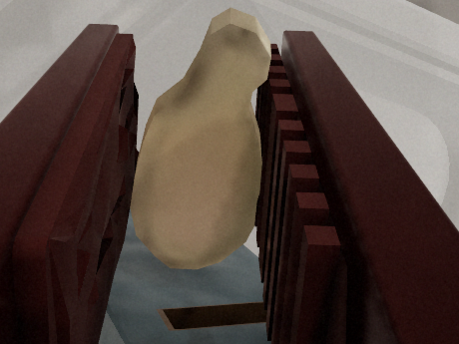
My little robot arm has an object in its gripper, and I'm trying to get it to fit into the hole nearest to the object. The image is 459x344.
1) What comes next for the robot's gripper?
Tilt the object's back end 23° away from the camera, pivoting on its leading end. Turn it 18° counterclockwise, as seen from its back end. Move the object 6.7 mm right and 0.8 mm away from the camera. Then push it straight in.
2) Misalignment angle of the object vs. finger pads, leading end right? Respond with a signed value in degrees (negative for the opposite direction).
-7
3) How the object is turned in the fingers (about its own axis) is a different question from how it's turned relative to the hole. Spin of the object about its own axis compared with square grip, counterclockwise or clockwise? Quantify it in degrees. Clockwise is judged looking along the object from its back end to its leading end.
5° counterclockwise
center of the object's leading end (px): (187, 261)
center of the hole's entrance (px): (229, 314)
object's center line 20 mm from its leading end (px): (212, 136)
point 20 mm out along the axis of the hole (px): (258, 168)
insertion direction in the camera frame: [-0.18, 0.97, 0.14]
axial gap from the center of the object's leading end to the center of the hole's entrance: 6.3 mm
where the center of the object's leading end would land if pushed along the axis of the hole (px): (178, 306)
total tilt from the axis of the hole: 23°
